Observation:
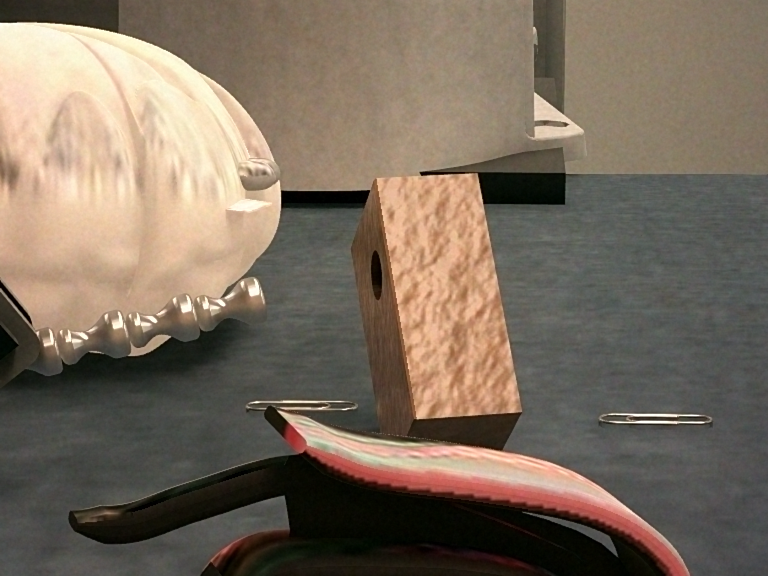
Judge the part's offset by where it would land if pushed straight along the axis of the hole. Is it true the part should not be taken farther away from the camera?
Yes
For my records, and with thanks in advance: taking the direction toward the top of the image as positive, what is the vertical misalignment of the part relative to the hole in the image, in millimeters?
-3.9 mm
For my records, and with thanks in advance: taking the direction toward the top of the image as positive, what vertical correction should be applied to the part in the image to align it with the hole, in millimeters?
+3.9 mm
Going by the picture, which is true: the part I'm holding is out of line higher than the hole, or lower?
lower
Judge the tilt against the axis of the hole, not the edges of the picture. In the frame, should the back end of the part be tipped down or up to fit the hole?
up
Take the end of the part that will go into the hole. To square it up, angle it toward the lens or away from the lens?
Away from the lens
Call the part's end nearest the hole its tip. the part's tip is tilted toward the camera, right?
yes
